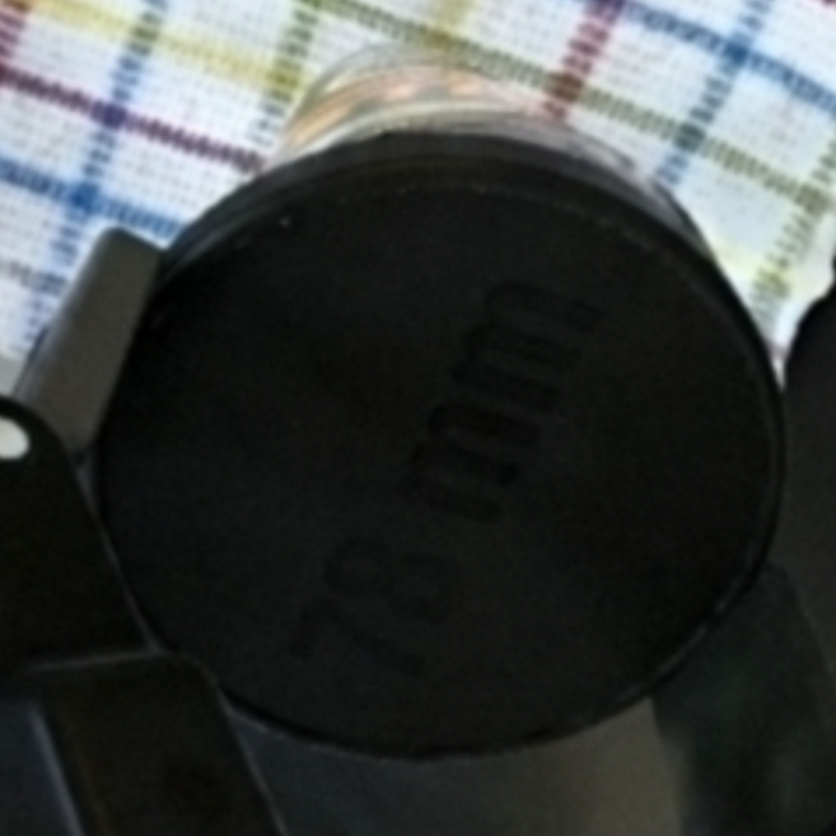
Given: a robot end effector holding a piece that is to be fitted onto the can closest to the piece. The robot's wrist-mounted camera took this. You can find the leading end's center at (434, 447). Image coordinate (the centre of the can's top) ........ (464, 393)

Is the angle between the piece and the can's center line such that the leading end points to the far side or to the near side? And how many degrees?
11° to the near side
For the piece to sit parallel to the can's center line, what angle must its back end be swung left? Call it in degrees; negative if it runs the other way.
-4
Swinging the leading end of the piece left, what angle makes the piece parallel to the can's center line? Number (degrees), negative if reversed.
4
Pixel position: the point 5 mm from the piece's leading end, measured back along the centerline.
(436, 472)
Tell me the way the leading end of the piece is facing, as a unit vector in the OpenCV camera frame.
[-0.03, -0.34, 0.94]
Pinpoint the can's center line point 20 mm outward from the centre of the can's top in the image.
(479, 451)
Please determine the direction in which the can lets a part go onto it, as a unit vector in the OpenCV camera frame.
[-0.05, -0.14, 0.99]
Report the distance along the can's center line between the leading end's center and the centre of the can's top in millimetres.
15.9 mm
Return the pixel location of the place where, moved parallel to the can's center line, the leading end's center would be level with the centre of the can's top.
(426, 401)
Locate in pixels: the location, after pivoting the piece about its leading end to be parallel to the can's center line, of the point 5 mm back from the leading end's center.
(437, 464)
